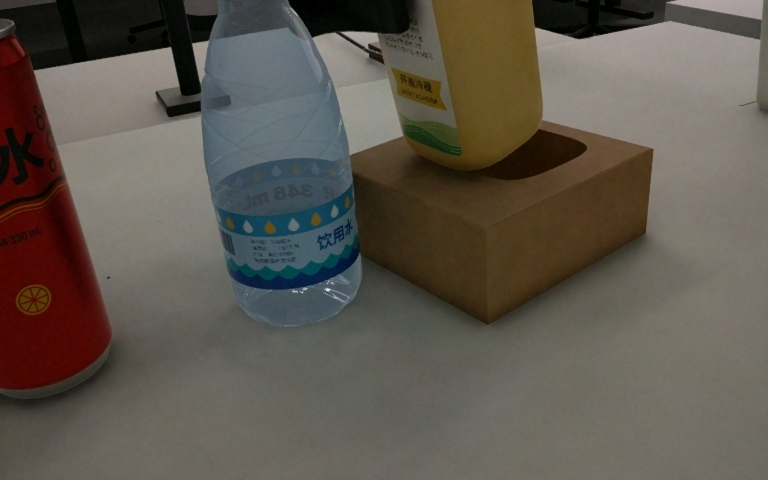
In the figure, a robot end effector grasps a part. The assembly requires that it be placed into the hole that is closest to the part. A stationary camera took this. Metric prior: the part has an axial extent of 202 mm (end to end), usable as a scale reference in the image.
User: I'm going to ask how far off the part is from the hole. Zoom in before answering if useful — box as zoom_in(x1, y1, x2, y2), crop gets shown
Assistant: zoom_in(260, 0, 690, 430)
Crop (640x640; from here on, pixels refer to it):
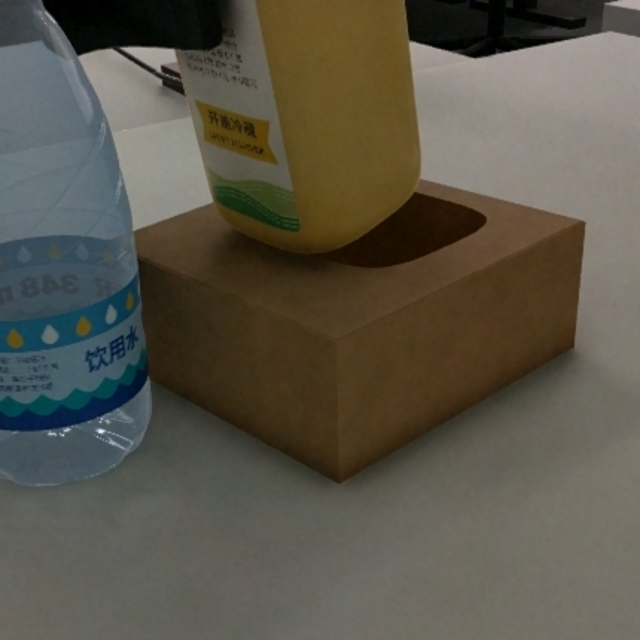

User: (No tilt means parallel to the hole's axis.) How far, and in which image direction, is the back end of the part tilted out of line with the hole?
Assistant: 7° to the left

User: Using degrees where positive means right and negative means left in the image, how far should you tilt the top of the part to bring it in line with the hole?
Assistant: 7°

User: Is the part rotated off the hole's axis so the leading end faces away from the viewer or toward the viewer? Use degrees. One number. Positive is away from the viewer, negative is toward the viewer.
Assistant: 12

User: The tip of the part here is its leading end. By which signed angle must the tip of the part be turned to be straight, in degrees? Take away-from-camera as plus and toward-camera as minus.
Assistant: -12°

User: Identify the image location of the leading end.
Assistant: (319,201)

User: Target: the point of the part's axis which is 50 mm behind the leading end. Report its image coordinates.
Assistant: (295,70)

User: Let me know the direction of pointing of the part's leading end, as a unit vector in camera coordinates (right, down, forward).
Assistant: [0.23, 0.76, 0.61]

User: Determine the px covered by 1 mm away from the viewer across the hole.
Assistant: 1.0

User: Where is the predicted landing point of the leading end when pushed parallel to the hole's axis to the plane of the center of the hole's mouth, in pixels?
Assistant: (319,226)
